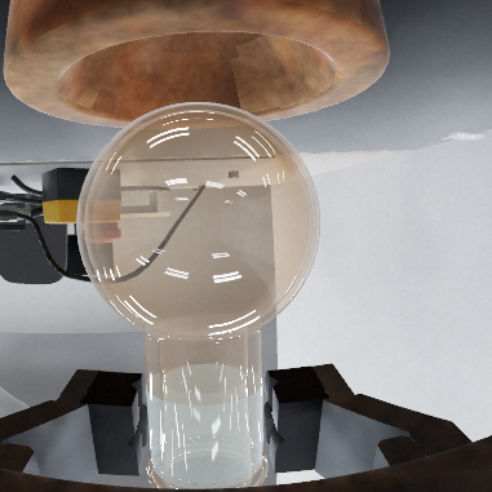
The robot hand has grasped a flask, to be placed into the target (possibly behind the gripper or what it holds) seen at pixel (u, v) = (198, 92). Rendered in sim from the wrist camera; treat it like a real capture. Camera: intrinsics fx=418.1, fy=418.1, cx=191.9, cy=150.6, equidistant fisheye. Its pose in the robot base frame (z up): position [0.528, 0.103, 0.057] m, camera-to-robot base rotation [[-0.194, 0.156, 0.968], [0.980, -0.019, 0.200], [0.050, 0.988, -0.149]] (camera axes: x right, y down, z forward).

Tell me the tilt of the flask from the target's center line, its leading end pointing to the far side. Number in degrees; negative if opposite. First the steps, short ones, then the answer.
If it were straight, the flask would be seen about 75° from end-on
It's seen about 74° from end-on
Its back end leans 75 - 74 = 1° to the near side, so its leading end points to the far side
Answer: +1
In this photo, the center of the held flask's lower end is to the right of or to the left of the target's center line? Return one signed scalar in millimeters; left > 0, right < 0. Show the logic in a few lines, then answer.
Leading end at (194, 106), target at (198, 92)
Gap along the axis ≈ 2.5 mm
Pushed straight in, it lands at (193, 95)
Its miss has a component of 4.8 px left
Scale that way ≈ 4.79 px/mm
Offset = 4.8 / 4.79 = 1.0 mm
Answer: +1.0
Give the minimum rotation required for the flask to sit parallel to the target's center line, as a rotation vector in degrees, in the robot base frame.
[-1, 1, 0]
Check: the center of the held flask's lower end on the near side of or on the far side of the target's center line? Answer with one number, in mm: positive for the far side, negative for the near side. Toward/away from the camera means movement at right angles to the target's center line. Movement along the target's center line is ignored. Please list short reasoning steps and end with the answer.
Leading end at (194, 106), target at (198, 92)
Gap along the axis ≈ 2.5 mm
Pushed straight in, it lands at (193, 95)
Its miss has a component of 3.2 px to the far side
Scale that way ≈ 1.35 px/mm
Offset = 3.2 / 1.35 = 2.4 mm
Answer: +2.4
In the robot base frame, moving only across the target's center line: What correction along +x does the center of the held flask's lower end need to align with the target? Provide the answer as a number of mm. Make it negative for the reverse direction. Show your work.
Move right ≈ 1.0 mm, along [-0.22, 0.98, 0.00]
Move to the far side ≈ -2.4 mm, along [0.98, 0.22, 0.00]
x: 1.0 × -0.22 + -2.4 × 0.98 = -2.6 mm
Answer: -2.6
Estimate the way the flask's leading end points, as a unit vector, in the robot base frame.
[0.02, 0.02, -1.00]
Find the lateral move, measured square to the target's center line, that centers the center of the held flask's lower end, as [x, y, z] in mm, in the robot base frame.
[-2.5, 0.5, 0.0]
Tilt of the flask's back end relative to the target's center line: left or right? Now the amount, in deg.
Left, 1°
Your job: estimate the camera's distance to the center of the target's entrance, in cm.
8.6 cm
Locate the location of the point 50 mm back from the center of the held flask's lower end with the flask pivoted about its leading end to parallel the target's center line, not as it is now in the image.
(206, 344)
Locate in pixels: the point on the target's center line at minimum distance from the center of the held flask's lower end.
(198, 103)
